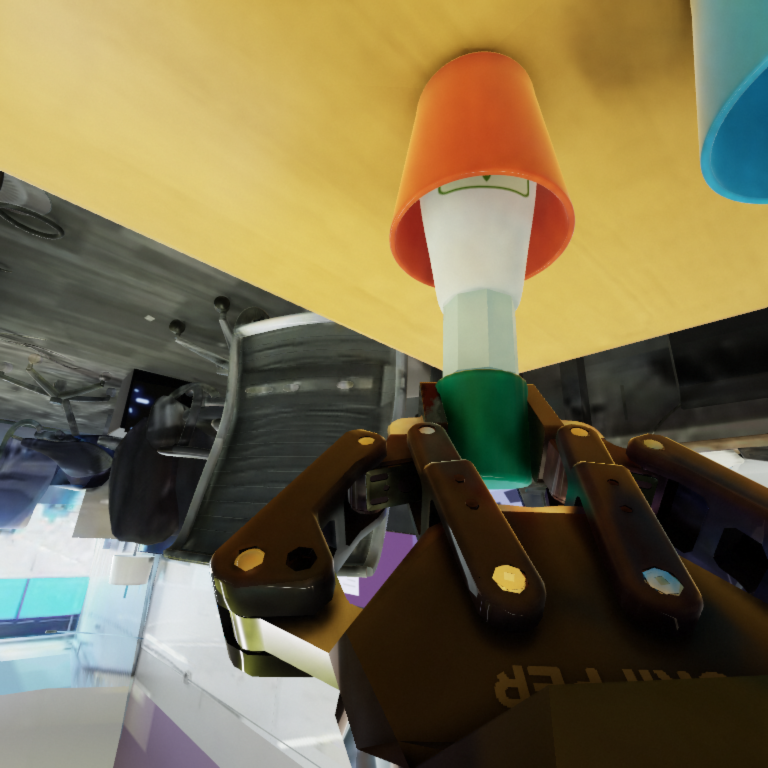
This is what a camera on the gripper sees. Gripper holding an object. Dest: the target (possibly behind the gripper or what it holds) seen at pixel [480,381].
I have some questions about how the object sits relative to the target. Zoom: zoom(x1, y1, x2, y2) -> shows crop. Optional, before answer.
zoom(390, 300, 570, 480)
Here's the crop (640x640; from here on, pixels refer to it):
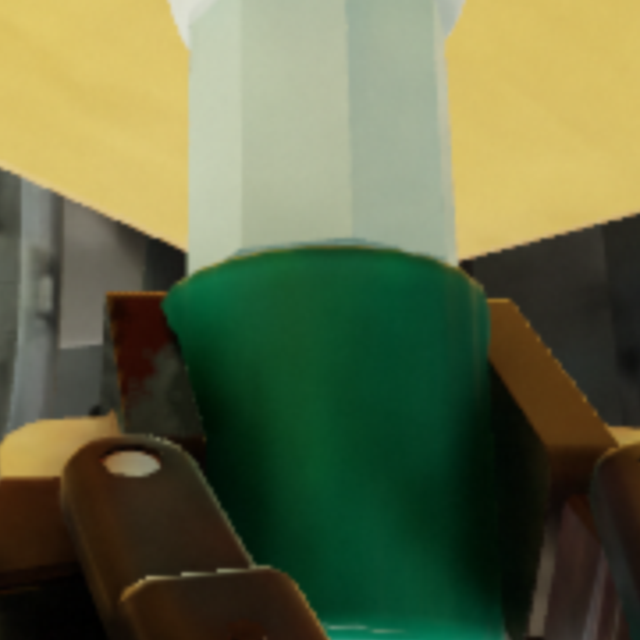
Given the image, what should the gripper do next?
It's lined up and straight, so slide it straight on.
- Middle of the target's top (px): (322, 289)
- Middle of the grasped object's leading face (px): (319, 298)
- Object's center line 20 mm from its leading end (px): (325, 479)
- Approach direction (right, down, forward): [0.05, -0.94, 0.35]
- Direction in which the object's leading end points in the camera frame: [0.05, -0.94, 0.34]
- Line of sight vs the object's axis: 70°
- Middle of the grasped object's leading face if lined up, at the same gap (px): (323, 296)
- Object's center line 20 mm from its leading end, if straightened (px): (325, 478)
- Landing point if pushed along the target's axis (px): (319, 291)
